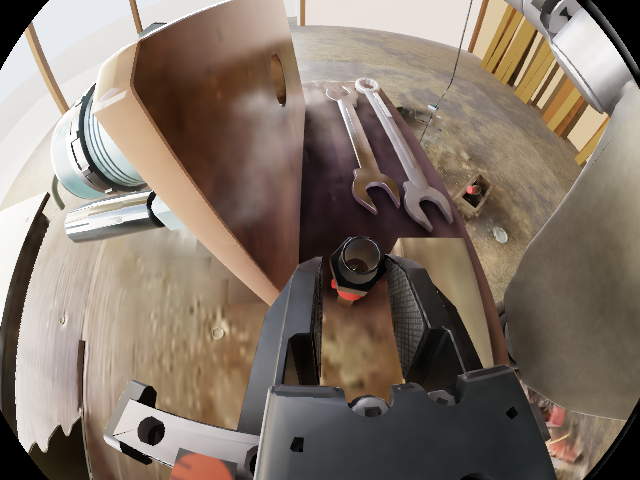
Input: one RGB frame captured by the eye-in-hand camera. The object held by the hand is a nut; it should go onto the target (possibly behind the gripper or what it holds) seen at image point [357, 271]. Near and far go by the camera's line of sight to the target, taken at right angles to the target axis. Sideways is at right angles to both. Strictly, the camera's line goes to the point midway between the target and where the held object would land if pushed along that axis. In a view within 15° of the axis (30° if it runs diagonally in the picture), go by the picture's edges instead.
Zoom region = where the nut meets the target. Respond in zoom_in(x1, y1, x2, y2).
zoom_in(300, 220, 410, 330)
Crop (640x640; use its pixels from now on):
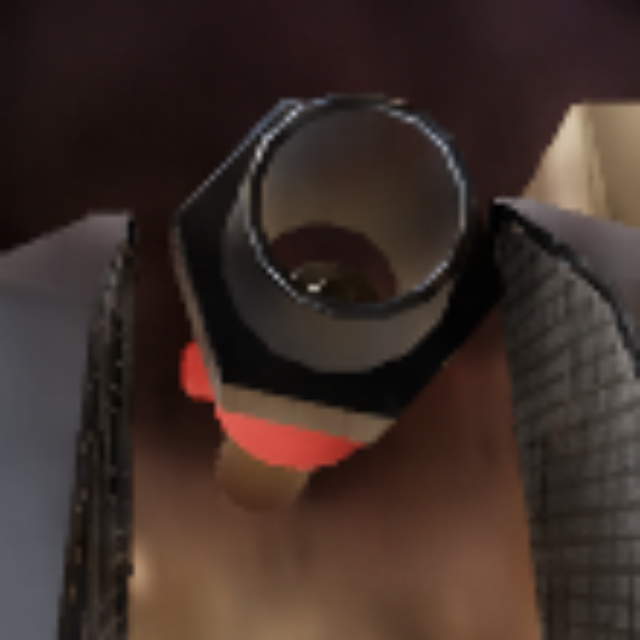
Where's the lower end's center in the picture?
(322, 299)
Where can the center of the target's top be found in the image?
(333, 300)
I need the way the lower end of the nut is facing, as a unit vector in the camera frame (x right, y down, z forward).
[0.05, 0.32, 0.95]
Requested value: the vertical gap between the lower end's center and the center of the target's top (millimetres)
10.3
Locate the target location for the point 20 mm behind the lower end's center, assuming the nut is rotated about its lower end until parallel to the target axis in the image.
(367, 185)
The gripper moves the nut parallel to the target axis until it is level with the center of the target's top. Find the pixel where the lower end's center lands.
(303, 346)
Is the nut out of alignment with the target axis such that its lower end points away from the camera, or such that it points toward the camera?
Away
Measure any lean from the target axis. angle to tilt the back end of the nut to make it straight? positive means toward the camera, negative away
-13°
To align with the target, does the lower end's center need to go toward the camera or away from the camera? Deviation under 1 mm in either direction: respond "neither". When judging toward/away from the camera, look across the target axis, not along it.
Away
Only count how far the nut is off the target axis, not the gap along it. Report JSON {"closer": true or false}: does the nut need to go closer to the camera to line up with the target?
{"closer": false}
